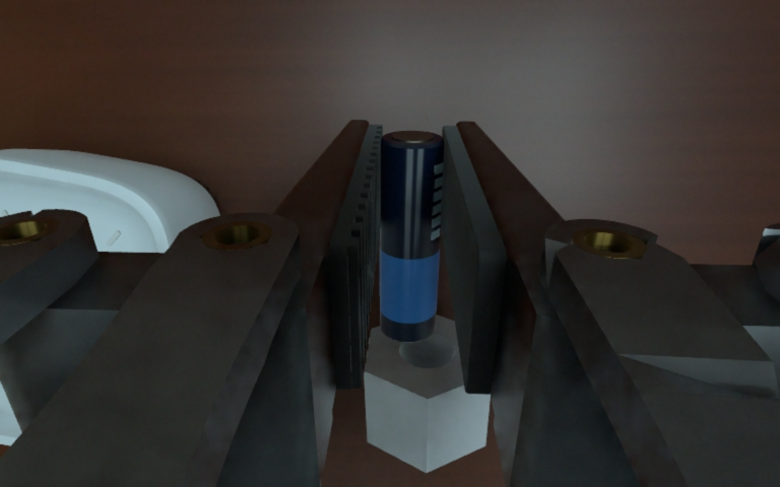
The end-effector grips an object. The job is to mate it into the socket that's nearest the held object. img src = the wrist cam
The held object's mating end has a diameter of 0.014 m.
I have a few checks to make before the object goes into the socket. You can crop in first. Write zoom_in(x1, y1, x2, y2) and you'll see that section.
zoom_in(310, 130, 620, 440)
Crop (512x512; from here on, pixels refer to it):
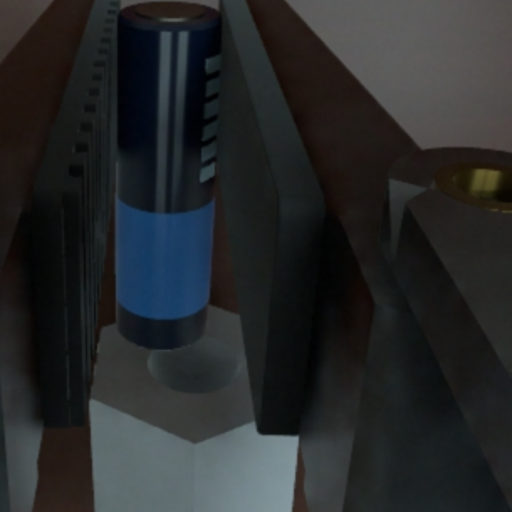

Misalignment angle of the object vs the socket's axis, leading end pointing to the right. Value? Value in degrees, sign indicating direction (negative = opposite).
-1.4

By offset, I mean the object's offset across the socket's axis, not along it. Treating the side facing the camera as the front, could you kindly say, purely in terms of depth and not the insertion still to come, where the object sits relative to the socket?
In front of it

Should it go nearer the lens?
No

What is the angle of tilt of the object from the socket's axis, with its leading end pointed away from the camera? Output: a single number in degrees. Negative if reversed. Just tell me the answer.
-0.8

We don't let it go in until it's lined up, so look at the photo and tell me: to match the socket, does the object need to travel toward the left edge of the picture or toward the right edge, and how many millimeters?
Toward the right edge, 5 mm

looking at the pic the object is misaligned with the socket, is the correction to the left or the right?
to the right
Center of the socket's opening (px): [194, 362]
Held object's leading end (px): [161, 332]
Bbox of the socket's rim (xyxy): [148, 335, 240, 393]
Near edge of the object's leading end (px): [160, 359]
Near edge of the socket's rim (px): [194, 393]
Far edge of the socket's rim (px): [193, 335]
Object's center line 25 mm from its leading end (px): [165, 187]
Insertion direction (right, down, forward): [0.02, 0.90, 0.44]
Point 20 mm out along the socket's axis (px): [196, 259]
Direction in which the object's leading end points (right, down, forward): [-0.01, 0.90, 0.43]
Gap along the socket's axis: 10 mm
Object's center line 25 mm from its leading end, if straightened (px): [161, 188]
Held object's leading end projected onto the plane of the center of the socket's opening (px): [161, 386]
